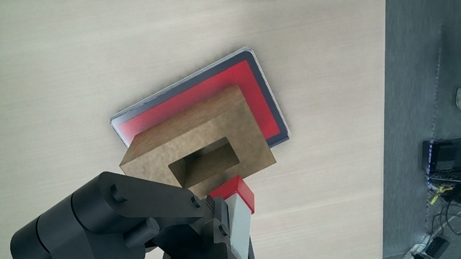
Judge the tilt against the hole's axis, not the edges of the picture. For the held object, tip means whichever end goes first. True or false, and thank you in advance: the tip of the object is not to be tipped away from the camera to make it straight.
True
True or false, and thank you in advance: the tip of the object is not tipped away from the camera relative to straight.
False
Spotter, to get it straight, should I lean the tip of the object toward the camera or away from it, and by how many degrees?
Toward the camera, 7°
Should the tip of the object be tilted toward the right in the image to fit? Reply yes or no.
no
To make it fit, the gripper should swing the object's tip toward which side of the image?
Left
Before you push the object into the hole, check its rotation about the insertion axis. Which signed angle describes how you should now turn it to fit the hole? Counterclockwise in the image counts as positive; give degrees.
-10°
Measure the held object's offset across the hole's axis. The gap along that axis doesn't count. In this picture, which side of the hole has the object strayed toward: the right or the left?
It has strayed toward the right.
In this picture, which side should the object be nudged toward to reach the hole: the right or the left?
It should be nudged toward the left.
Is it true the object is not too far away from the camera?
No
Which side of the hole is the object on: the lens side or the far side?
the far side
